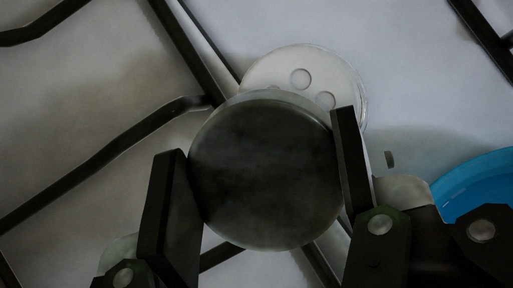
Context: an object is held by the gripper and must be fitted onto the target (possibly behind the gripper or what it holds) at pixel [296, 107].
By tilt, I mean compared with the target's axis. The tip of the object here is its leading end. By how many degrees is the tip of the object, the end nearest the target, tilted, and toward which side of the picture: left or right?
4° to the left

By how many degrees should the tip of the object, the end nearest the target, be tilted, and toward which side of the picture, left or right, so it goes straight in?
4° to the right

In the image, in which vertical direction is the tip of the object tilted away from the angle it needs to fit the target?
Up

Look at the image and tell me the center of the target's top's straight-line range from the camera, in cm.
18.4 cm

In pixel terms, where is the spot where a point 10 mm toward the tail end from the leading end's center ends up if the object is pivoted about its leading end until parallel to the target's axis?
[264, 165]

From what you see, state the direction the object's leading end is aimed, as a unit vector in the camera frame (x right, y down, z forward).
[0.11, -0.31, 0.94]

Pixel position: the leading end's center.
[270, 162]

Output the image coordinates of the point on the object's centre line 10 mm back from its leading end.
[267, 175]

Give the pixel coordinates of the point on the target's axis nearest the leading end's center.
[292, 106]

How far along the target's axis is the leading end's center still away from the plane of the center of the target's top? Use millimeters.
Unclear from nearly end-on: about 0 to 18 mm. A look from the side would help.

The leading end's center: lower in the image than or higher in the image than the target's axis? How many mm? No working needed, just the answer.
Lower, 16.4 mm

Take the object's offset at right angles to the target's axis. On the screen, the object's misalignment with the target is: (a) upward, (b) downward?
(b) downward

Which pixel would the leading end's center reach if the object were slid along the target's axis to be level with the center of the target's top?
[275, 160]

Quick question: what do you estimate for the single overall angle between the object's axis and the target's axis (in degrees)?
16°
